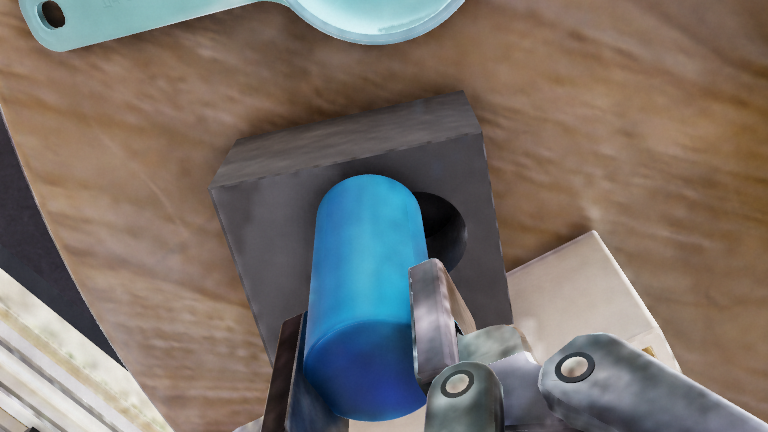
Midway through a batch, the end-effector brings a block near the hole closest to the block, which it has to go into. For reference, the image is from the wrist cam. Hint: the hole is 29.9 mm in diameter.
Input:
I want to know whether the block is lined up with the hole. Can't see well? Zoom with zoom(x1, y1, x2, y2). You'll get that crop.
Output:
zoom(160, 72, 520, 432)
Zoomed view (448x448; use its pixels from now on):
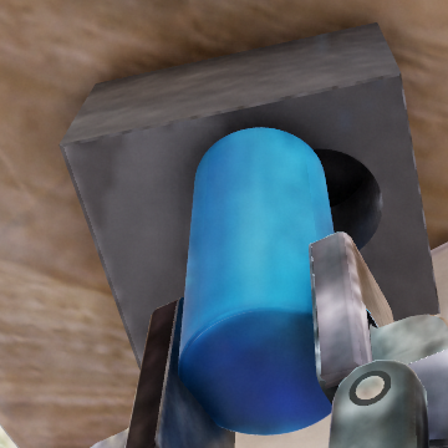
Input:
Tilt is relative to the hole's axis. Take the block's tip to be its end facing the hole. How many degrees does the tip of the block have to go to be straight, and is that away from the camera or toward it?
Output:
7°, away from the camera
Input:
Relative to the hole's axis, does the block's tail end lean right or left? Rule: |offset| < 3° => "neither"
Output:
neither
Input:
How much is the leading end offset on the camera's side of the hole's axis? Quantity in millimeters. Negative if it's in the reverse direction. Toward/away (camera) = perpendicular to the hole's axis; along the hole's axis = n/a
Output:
8.0
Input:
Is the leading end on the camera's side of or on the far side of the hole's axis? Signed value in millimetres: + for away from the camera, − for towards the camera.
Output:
-8.0
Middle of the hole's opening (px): (317, 208)
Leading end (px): (260, 183)
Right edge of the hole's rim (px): (382, 205)
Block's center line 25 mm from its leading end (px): (262, 249)
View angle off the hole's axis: 27°
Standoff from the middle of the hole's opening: 2.1 mm
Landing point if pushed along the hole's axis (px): (260, 179)
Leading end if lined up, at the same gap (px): (318, 212)
